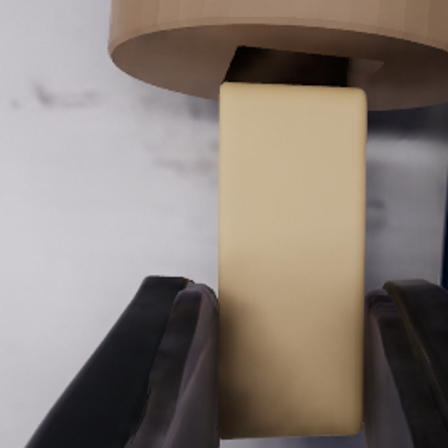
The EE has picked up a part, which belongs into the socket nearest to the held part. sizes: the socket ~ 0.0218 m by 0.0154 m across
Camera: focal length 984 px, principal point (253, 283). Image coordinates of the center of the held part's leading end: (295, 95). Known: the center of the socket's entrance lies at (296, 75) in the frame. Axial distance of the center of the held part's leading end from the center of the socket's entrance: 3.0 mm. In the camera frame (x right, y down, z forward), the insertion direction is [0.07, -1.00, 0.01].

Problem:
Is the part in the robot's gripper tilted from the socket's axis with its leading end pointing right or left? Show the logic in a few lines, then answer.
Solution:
Leading end at (295, 95)
30 mm back along its center line: (294, 373)
If it were straight, that would be at (275, 373)
The difference has a component of 18.7 px right
At about 9.26 px/mm, that's 18.7 / 9.26 = 2.0 mm
Its tail end leans asin(2.0 / 30) = 4° that way, so its leading end points left
So: Left

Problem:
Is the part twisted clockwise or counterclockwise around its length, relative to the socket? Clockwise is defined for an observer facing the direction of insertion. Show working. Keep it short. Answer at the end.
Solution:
Across its leading end, its midline runs from (228, 95) to (363, 94)
Matched to the socket, that would run from (228, 93) to (361, 96)
So it's rolled about 10° counterclockwise
So: Counterclockwise

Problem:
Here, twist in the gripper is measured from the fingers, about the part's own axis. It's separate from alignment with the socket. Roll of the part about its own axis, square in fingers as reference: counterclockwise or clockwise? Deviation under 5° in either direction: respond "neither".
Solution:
neither

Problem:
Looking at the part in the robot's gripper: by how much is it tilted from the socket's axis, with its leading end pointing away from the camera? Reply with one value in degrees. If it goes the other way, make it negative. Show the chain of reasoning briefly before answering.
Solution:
If it were straight, the part would be seen about 79° from end-on
It's seen about 81° from end-on
Its tail end leans 81 - 79 = 2° away from the camera, so its leading end points towards the camera
So: -2

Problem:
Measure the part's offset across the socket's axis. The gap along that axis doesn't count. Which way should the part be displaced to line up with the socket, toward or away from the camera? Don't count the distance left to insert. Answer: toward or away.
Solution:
away

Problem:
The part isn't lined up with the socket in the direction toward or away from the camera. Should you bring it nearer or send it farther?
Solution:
Farther

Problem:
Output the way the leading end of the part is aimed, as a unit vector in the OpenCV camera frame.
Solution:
[0.00, -1.00, -0.03]

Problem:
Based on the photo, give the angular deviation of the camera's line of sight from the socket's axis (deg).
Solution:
78

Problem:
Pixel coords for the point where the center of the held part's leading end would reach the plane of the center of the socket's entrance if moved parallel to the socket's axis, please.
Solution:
(297, 67)
